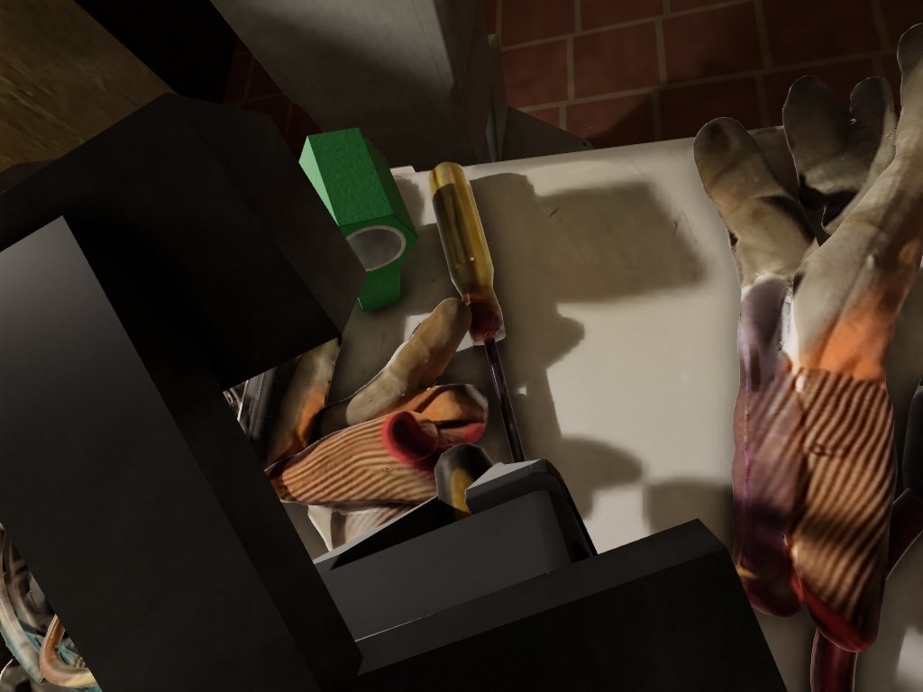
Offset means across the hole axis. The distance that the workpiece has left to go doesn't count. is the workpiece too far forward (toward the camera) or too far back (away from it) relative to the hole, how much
too far back, 5.5 mm
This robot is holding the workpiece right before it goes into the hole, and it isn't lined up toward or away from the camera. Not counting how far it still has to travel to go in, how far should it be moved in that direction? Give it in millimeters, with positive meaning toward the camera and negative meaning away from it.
+5.5 mm
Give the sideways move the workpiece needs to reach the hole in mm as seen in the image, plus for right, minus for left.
-3.6 mm
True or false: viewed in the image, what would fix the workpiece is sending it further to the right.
False
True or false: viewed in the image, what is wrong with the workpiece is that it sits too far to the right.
True
